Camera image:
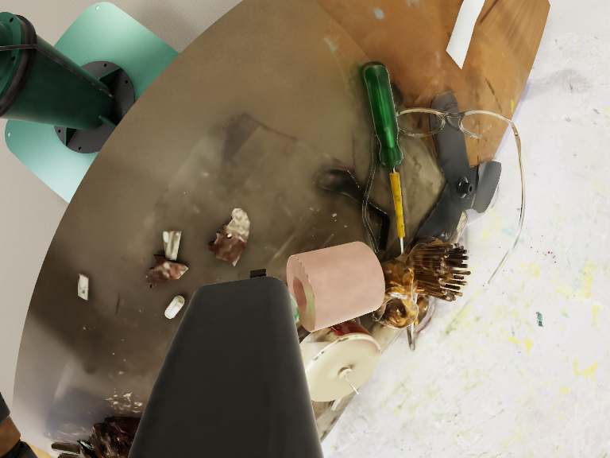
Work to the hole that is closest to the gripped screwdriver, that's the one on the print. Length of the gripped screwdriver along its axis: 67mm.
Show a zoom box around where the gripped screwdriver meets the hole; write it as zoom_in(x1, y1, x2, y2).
zoom_in(250, 260, 350, 360)
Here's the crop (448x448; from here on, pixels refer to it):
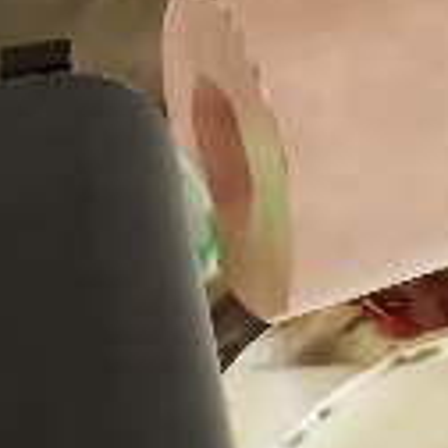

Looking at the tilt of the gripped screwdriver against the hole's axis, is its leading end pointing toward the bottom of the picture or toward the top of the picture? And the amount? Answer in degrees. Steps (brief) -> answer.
Leading end at (202, 204)
10 mm back along its center line: (147, 221)
If it were straight, that would be at (147, 219)
The difference has a component of 2.8 px toward the bottom of the picture
At about 5.84 px/mm, that's 2.8 / 5.84 = 0.5 mm
Its back end leans asin(0.5 / 10) = 3° that way, so its leading end points toward the top of the picture
Answer: Up, 3 degrees

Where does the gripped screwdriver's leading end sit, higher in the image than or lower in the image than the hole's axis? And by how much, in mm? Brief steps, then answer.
Leading end at (202, 204), hole at (220, 152)
Gap along the axis ≈ 6.4 mm
Pushed straight in, it lands at (237, 195)
Its miss has a component of 45.5 px toward the bottom of the picture
Scale that way ≈ 5.68 px/mm
Offset = 45.5 / 5.68 = 8.0 mm
Answer: Lower, 8.0 mm

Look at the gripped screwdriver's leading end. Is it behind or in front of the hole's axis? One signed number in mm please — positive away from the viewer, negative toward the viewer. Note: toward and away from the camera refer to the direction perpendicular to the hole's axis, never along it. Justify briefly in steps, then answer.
Leading end at (202, 204), hole at (220, 152)
Gap along the axis ≈ 6.4 mm
Pushed straight in, it lands at (237, 195)
Its miss has a component of 5.0 px toward the viewer
Scale that way ≈ 1.63 px/mm
Offset = 5.0 / 1.63 = 3.1 mm
Answer: -3.1

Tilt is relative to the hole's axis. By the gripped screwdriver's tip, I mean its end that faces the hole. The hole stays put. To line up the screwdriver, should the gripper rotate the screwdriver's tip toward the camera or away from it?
Rotate the tip 4° away from the camera.

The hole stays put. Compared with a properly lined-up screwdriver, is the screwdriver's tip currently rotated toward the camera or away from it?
The tip is rotated 4° toward the camera.

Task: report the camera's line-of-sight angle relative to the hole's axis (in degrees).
74 degrees
